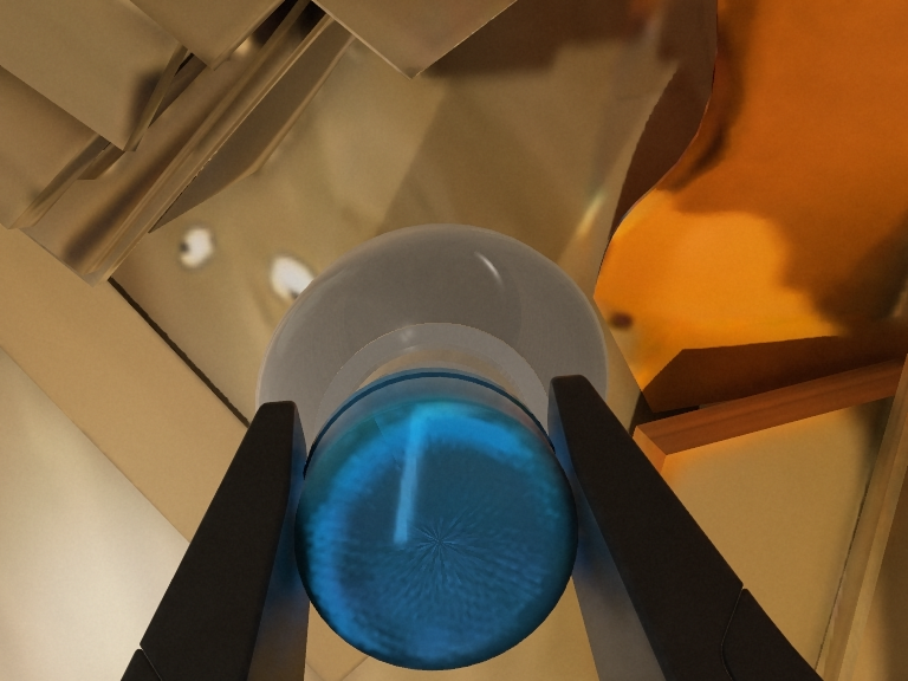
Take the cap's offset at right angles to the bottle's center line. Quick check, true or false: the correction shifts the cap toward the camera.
True
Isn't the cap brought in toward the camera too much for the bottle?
No
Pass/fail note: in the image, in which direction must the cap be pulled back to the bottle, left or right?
Right
